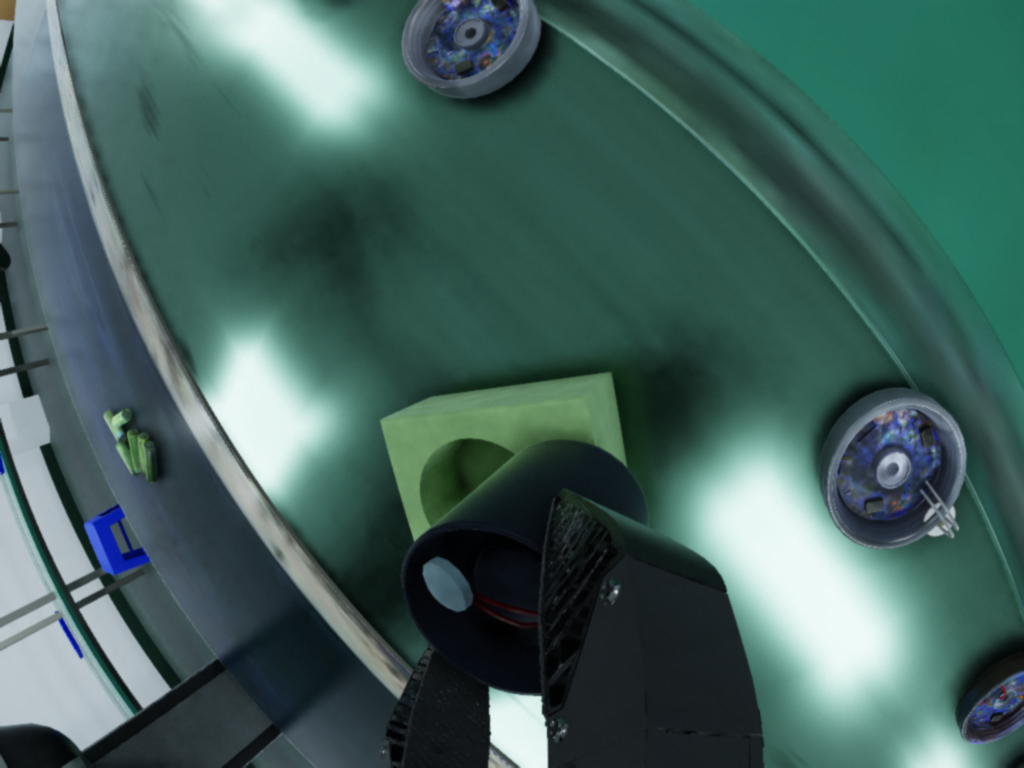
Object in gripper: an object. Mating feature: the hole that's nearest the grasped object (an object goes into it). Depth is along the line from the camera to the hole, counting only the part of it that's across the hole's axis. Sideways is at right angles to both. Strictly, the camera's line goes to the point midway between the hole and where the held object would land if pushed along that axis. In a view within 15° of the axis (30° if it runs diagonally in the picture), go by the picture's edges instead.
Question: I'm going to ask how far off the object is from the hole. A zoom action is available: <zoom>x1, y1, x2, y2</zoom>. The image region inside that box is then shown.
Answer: <zoom>340, 218, 890, 768</zoom>
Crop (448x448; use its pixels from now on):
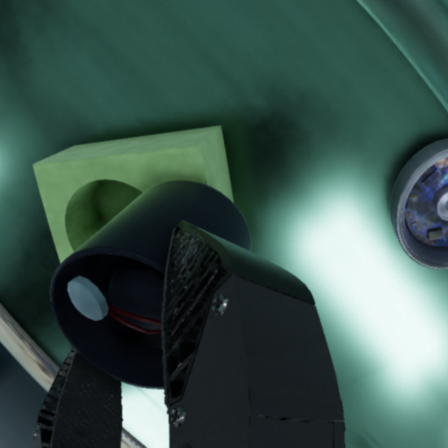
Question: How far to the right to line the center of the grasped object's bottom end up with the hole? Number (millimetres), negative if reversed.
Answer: -28.8
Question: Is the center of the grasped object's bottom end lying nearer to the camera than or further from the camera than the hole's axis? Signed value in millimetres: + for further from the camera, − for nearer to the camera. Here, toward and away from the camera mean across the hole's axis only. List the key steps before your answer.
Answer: Leading end at (188, 239), hole at (115, 236)
Gap along the axis ≈ 2.8 mm
Pushed straight in, it lands at (189, 236)
Its miss has a component of 47.8 px nearer to the camera
Scale that way ≈ 1.6 px/mm
Offset = 47.8 / 1.6 = 29.9 mm
Answer: -29.9
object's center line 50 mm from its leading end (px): (147, 298)
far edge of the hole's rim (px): (88, 269)
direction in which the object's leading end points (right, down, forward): [0.40, -0.22, 0.89]
